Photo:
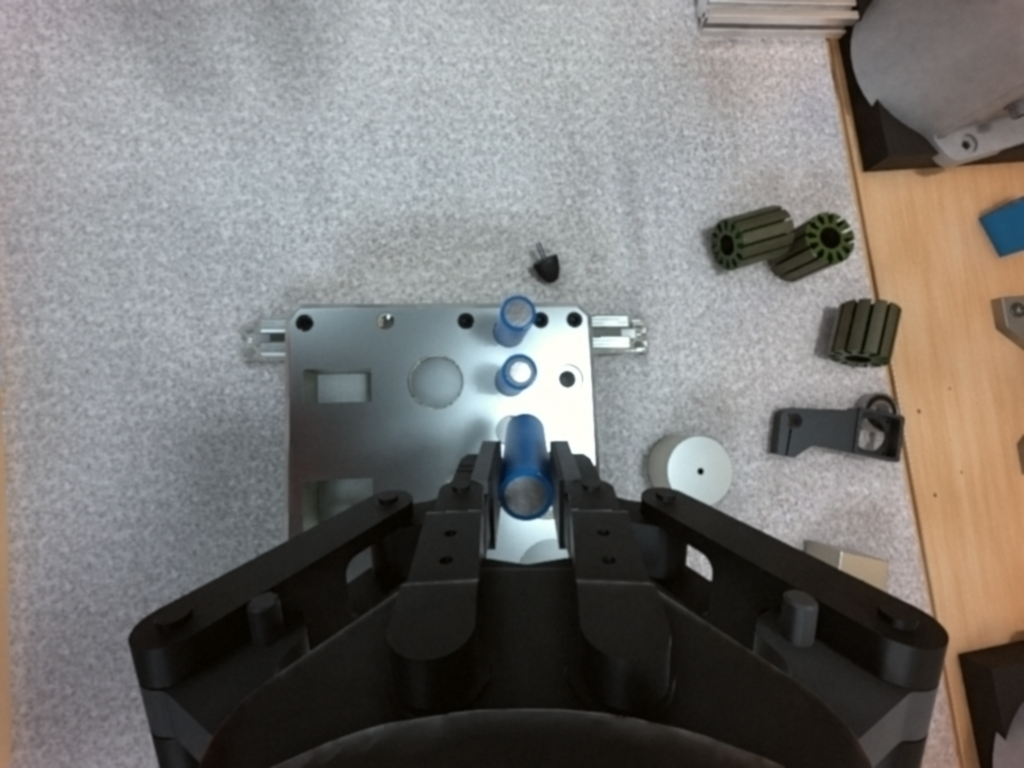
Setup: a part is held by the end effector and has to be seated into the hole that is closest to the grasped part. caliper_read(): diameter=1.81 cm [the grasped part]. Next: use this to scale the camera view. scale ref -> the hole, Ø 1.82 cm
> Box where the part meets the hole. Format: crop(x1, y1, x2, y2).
crop(450, 390, 600, 540)
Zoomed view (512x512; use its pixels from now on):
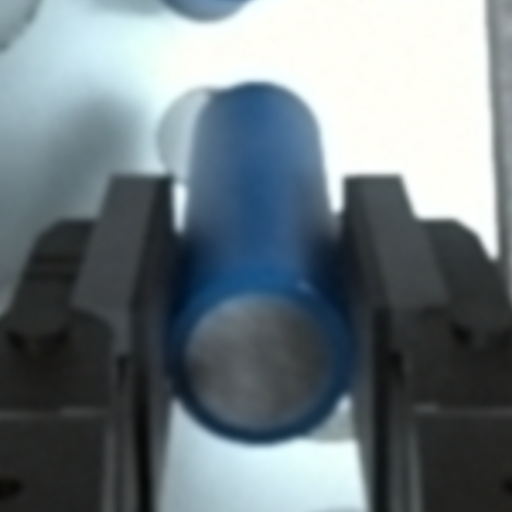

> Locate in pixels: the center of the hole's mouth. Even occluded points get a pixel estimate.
(213, 139)

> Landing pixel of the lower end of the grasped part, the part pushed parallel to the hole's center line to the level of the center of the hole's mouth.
(212, 134)

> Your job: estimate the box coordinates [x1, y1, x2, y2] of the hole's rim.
[160, 87, 265, 192]

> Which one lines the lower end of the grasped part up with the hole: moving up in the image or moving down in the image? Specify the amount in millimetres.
Down, 0.9 mm

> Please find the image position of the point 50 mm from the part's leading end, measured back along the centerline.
(258, 300)

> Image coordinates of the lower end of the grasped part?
(258, 140)

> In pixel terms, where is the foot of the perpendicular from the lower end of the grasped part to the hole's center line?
(259, 146)

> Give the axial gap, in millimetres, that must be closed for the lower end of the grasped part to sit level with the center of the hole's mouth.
Can't tell exactly from nearly end-on: probably 52 to 80 mm. A look from the side would settle it.

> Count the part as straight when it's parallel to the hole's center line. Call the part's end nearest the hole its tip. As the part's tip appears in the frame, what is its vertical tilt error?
Tip tilted up

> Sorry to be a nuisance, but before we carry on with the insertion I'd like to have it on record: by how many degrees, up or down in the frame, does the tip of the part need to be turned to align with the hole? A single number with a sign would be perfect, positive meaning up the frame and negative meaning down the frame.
-18°

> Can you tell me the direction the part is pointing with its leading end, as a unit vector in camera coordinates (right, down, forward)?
[0.03, -0.22, 0.97]

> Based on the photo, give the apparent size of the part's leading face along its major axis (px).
134 px

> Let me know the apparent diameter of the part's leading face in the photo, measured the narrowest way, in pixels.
127 px

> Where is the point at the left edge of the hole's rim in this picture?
(159, 139)

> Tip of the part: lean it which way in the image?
Left
